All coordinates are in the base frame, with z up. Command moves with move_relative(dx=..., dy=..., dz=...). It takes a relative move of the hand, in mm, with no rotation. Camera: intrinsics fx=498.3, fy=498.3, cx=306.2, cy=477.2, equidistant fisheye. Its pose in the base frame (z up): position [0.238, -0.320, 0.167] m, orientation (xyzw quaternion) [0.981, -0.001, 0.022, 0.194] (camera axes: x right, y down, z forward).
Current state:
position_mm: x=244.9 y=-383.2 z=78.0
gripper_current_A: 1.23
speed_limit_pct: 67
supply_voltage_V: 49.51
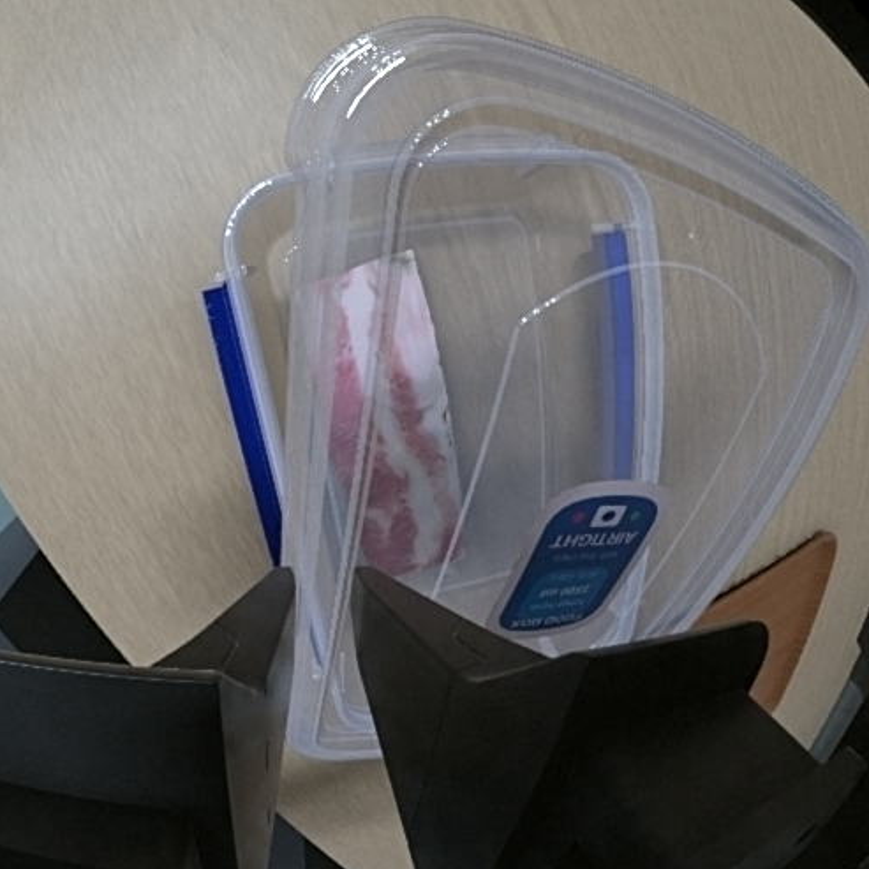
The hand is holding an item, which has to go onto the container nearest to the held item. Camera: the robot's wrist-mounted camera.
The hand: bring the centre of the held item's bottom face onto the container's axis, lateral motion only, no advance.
move_relative(dx=-2.6, dy=-0.8, dz=0.0)

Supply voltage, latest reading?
49.51 V

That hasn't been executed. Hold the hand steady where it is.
move_relative(dx=0.0, dy=0.0, dz=0.0)
